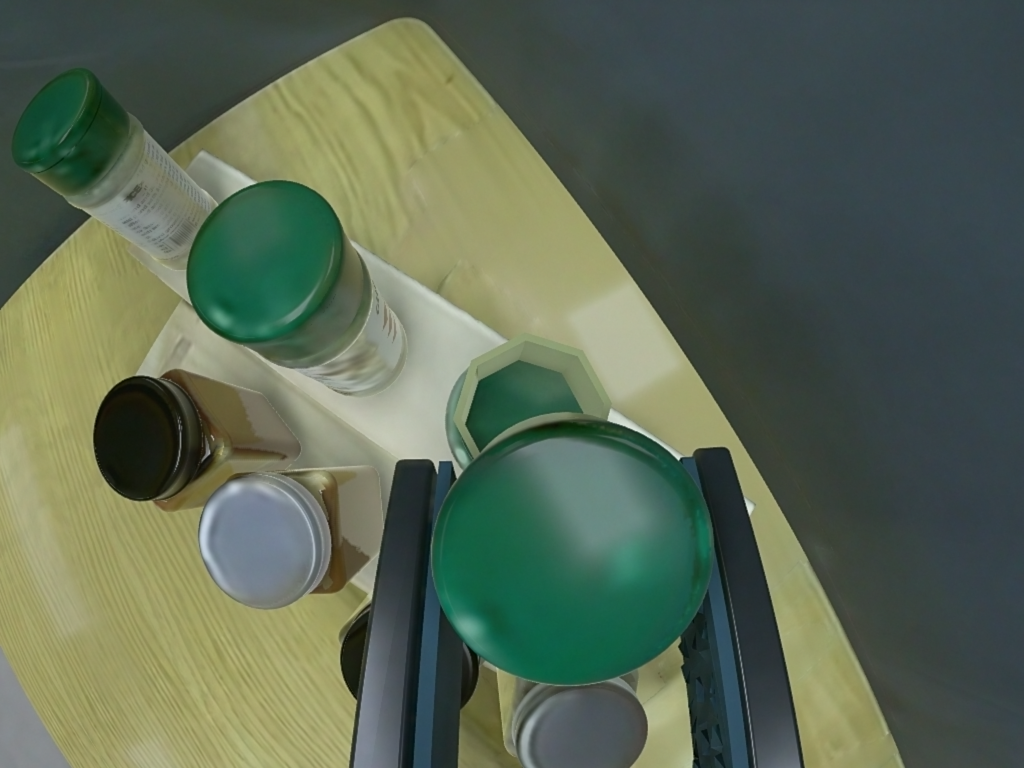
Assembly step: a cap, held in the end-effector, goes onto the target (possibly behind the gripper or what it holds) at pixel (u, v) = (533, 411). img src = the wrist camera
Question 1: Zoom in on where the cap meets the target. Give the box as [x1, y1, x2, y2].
[360, 168, 960, 768]
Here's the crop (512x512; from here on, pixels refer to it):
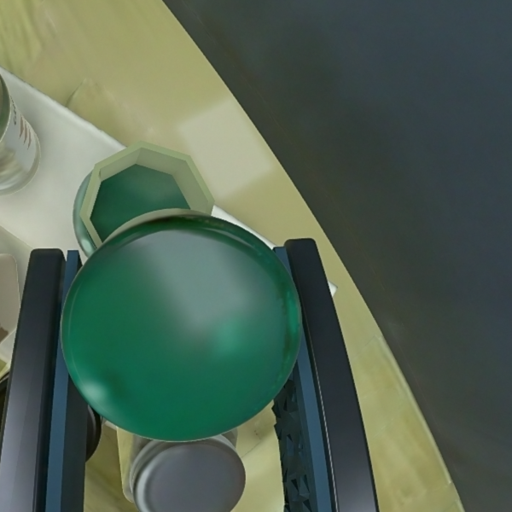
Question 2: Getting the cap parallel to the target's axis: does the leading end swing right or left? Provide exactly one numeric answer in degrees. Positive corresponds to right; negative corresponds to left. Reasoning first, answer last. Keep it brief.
Leading end at (174, 299)
20 mm back along its center line: (182, 334)
If it were straight, that would be at (195, 315)
The difference has a component of 12.4 px left
At about 6.81 px/mm, that's 12.4 / 6.81 = 1.8 mm
Its rear end leans asin(1.8 / 20) = 5° that way, so its leading end points right
So: -5
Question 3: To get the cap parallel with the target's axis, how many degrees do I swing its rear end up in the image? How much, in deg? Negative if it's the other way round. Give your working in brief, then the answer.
Leading end at (174, 299)
20 mm back along its center line: (182, 334)
If it were straight, that would be at (195, 315)
The difference has a component of 18.9 px down in the image
At about 6.72 px/mm, that's 18.9 / 6.72 = 2.8 mm
Its rear end leans asin(2.8 / 20) = 8° that way, so its leading end points up in the image
So: +8
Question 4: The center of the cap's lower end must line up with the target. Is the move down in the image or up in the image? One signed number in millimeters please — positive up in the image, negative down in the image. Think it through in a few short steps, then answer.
Leading end at (174, 299), target at (148, 207)
Gap along the axis ≈ 10.1 mm
Pushed straight on, it lands at (167, 293)
Its miss has a component of 86.6 px down in the image
Scale that way ≈ 4.76 px/mm
Offset = 86.6 / 4.76 = 18.2 mm
So: +18.2
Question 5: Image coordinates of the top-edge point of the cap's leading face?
(175, 208)
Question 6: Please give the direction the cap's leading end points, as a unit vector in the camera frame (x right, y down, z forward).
[0.04, 0.00, 1.00]
